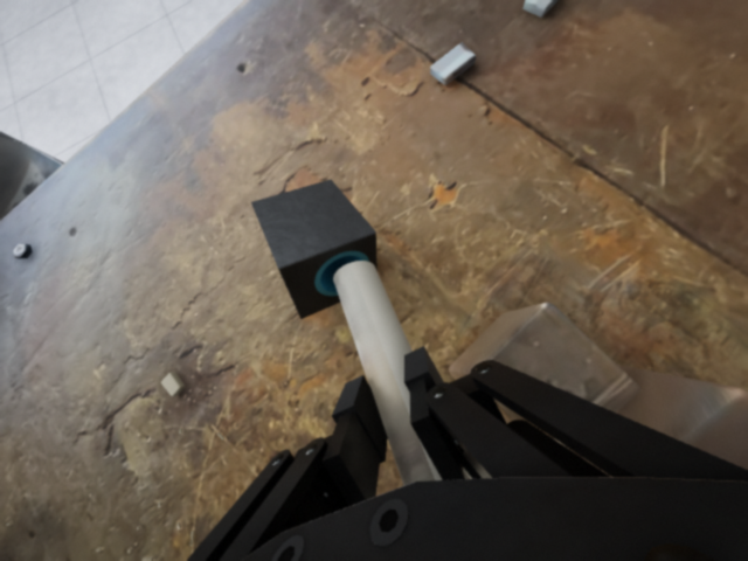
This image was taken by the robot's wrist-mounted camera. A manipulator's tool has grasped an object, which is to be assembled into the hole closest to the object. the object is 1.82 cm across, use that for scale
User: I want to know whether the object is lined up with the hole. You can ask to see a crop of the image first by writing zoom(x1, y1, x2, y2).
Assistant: zoom(230, 200, 500, 470)
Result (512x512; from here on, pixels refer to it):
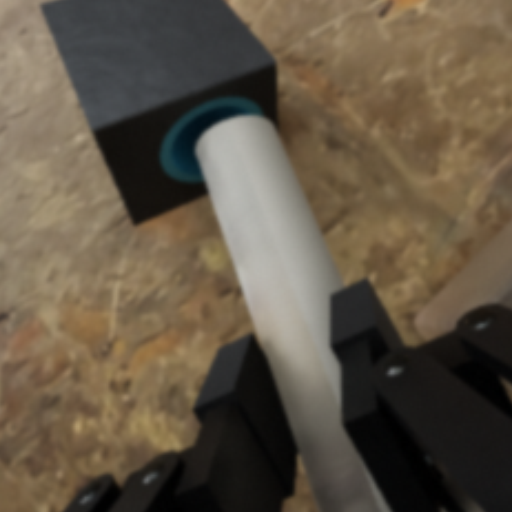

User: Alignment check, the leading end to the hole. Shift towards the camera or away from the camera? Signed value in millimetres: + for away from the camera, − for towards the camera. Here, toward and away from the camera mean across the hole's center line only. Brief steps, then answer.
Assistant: Leading end at (235, 140), hole at (214, 141)
Gap along the axis ≈ 4.9 mm
Pushed straight in, it lands at (226, 126)
Its miss has a component of 6.7 px towards the camera
Scale that way ≈ 2.85 px/mm
Offset = 6.7 / 2.85 = 2.4 mm
Answer: 2.4

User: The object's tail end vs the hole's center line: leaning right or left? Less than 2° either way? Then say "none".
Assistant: Left

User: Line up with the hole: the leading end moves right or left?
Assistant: Left

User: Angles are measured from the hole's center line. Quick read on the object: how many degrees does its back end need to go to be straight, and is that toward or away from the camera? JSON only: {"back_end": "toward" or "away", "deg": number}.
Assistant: {"back_end": "toward", "deg": 6}

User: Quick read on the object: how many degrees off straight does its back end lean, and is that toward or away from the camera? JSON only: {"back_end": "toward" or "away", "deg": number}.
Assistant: {"back_end": "away", "deg": 6}

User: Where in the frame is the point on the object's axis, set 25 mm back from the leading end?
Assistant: (274, 240)

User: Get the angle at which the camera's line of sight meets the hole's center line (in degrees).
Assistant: 50

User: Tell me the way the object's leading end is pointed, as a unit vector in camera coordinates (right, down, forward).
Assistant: [-0.34, -0.80, 0.49]

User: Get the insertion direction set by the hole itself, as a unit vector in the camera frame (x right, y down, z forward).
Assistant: [-0.47, -0.66, 0.58]

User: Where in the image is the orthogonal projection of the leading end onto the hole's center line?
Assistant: (223, 156)
